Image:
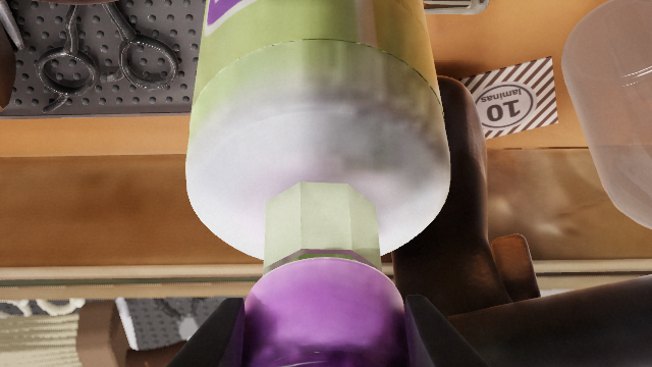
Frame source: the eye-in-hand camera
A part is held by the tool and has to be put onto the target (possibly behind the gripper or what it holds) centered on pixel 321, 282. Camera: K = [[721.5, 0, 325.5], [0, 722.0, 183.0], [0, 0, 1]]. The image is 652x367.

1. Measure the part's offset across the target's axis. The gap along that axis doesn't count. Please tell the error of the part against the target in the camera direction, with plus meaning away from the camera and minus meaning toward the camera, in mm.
-1.6 mm
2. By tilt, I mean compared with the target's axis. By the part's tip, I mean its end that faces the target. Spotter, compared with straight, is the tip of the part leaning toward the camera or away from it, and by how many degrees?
Away from the camera, 7°
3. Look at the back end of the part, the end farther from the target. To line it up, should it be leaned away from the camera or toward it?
Away
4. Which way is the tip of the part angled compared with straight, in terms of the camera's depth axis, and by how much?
Away from the camera, 7°
